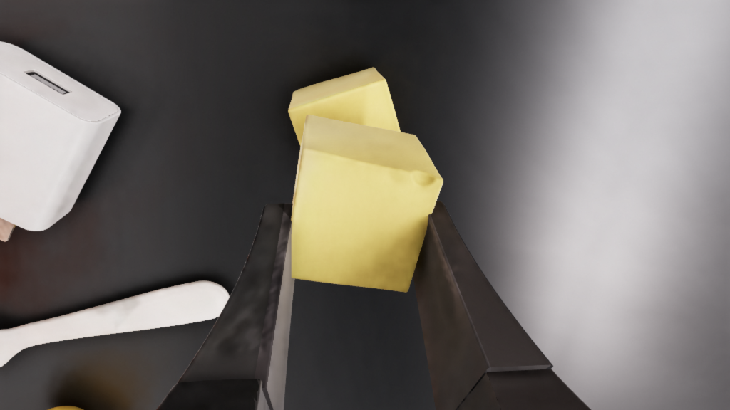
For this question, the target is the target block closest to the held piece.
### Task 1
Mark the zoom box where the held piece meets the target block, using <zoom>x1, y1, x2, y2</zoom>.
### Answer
<zoom>250, 20, 490, 260</zoom>
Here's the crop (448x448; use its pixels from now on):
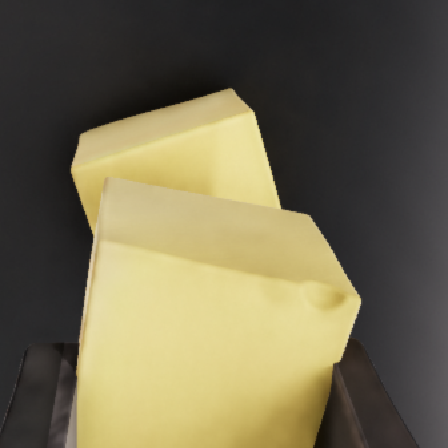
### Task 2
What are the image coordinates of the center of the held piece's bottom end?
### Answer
(190, 293)
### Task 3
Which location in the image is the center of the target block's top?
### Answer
(189, 230)
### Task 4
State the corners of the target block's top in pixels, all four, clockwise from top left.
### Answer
(68, 166), (256, 110), (301, 288), (128, 338)
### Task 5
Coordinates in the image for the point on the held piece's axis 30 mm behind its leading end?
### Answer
(202, 377)
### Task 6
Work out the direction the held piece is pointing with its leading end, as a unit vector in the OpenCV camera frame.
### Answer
[-0.08, -0.43, 0.90]
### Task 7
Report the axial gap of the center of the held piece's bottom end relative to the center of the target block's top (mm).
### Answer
16.3 mm
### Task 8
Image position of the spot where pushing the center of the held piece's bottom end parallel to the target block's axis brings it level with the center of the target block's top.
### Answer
(186, 264)
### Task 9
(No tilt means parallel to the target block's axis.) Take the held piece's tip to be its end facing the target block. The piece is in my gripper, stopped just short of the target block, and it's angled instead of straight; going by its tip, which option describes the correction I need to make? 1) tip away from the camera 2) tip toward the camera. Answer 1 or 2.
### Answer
1
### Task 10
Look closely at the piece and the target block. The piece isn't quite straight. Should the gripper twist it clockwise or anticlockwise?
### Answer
anticlockwise
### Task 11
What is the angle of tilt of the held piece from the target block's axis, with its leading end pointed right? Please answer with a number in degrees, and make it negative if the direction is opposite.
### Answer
0
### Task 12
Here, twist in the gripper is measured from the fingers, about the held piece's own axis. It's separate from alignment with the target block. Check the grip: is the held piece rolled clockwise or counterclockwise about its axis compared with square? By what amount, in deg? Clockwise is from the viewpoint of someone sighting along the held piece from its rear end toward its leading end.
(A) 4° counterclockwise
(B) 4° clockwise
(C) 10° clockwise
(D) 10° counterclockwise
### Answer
C
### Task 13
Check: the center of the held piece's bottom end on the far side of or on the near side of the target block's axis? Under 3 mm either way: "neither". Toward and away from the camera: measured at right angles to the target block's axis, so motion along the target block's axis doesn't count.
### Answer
Far side
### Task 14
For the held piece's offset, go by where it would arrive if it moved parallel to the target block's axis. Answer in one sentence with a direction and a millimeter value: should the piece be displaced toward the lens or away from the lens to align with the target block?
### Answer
It should be displaced 6.4 mm toward the lens.
